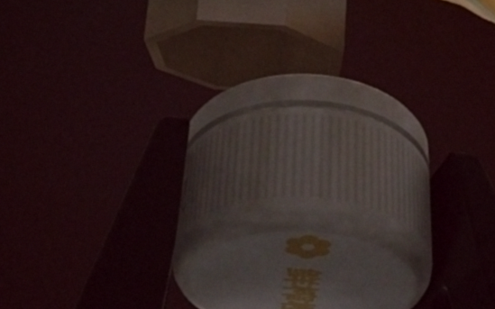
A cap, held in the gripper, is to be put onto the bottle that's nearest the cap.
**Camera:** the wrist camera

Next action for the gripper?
Swing the cap's back end 21 degrees away from the viewer, pivoting on its leading end. Move the cap 8 mm to the left and 5 mm toward the viewer. Then slide it straight on.
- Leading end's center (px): (305, 151)
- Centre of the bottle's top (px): (245, 60)
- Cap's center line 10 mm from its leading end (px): (303, 218)
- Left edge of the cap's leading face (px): (184, 143)
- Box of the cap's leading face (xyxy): [184, 72, 427, 213]
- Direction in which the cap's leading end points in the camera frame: [0.02, -0.79, 0.61]
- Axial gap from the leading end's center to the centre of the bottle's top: 10 mm
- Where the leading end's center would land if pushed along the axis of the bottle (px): (310, 79)
